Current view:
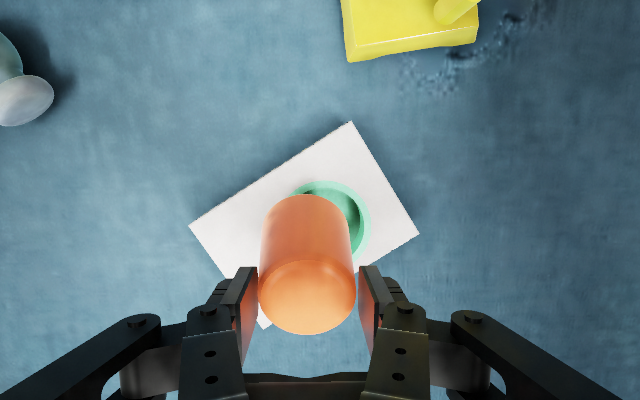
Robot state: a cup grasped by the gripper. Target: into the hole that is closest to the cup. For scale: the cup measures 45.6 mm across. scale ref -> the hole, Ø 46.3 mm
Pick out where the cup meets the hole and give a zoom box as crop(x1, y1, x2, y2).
crop(190, 130, 400, 340)
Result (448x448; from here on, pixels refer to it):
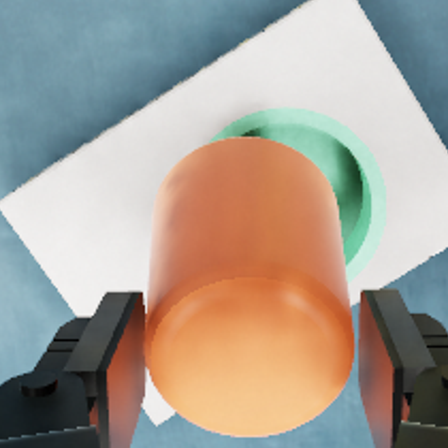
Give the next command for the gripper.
Tilt the cup's back end 15° toward the top of the picture, pivoting on its leading end. Move the cup 10.6 mm right and 1.1 mm toward the bottom of the picture. Then slide it straight in.
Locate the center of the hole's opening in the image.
[285, 208]
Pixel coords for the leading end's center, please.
[245, 220]
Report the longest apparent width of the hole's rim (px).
173 px
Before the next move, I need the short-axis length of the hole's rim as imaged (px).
167 px
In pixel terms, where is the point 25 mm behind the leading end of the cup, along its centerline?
[244, 277]
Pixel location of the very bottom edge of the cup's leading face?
[246, 298]
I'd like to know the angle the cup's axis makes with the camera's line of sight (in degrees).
29°
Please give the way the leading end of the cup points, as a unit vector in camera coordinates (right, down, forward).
[-0.03, -0.41, 0.91]
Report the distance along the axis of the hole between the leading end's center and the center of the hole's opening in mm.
Can't tell exactly from nearly end-on: roughly 1 to 23 mm. A look from the side would settle it.
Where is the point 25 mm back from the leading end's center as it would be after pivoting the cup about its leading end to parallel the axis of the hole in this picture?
[245, 250]
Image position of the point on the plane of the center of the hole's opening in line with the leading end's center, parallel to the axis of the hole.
[246, 204]
